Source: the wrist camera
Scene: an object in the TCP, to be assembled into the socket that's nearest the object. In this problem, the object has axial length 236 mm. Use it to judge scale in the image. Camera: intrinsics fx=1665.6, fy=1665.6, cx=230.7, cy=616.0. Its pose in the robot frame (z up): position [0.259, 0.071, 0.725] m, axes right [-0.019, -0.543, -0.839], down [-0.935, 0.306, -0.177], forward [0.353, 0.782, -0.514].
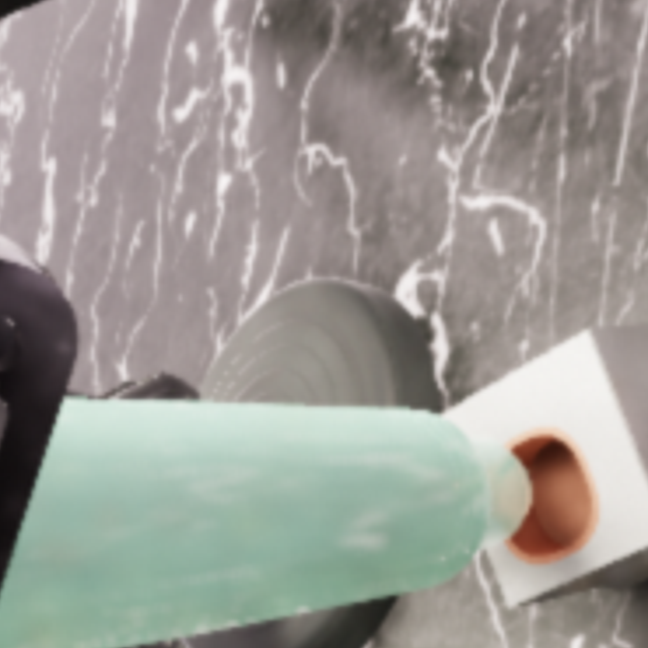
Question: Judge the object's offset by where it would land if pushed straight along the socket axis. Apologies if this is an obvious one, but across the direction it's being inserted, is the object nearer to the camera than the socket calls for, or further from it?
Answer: further
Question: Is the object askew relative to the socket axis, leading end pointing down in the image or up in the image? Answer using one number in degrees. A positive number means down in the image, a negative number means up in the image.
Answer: 2
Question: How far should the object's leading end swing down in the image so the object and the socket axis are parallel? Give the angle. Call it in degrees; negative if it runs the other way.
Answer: -2
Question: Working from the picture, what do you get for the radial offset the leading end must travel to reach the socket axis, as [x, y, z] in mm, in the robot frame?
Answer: [-3.6, -7.8, -2.2]
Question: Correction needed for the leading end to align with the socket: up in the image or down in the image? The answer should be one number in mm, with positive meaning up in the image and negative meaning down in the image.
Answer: -2.1
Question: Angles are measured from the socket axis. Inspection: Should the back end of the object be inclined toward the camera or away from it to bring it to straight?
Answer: The back end should be inclined 13° away from the camera.
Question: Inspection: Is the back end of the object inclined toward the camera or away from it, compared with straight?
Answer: The back end is inclined 13° toward the camera.
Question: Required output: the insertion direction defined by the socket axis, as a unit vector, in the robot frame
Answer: [0.37, 0.09, -0.92]
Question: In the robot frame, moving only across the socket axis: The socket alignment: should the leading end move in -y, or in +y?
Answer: -y
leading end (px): (494, 493)
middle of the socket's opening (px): (540, 496)
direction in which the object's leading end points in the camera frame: [0.55, -0.10, 0.83]
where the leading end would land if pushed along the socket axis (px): (503, 491)
